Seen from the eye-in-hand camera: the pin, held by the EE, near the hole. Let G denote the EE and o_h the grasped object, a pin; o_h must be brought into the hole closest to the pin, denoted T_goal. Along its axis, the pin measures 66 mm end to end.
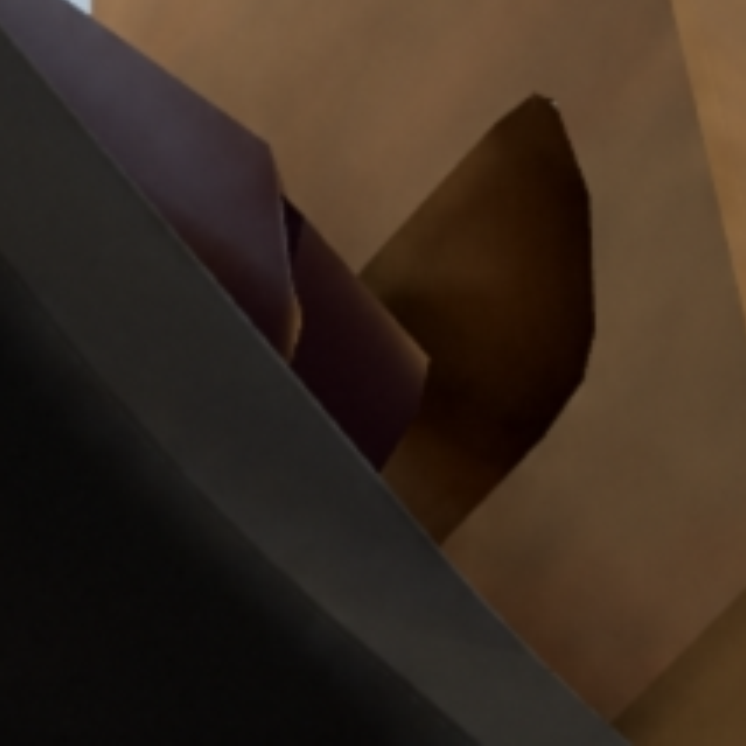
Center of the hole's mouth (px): (448, 345)
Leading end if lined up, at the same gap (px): (435, 338)
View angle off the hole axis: 65.9°
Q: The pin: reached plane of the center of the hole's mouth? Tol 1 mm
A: Yes
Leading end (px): (347, 432)
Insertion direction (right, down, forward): [0.81, 0.53, 0.25]
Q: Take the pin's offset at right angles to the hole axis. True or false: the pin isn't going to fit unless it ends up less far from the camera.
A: True
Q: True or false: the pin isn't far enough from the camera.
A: False
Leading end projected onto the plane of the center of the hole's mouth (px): (359, 440)
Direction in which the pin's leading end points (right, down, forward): [0.76, 0.57, 0.32]
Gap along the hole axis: 0 mm
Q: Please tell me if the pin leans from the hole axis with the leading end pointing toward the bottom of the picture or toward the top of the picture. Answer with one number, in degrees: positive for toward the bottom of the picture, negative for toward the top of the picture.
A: 3.1
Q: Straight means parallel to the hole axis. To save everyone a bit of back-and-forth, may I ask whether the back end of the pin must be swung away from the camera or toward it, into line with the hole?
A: Away
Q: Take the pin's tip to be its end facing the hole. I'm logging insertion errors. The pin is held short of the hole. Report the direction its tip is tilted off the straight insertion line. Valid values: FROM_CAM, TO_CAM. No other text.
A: FROM_CAM
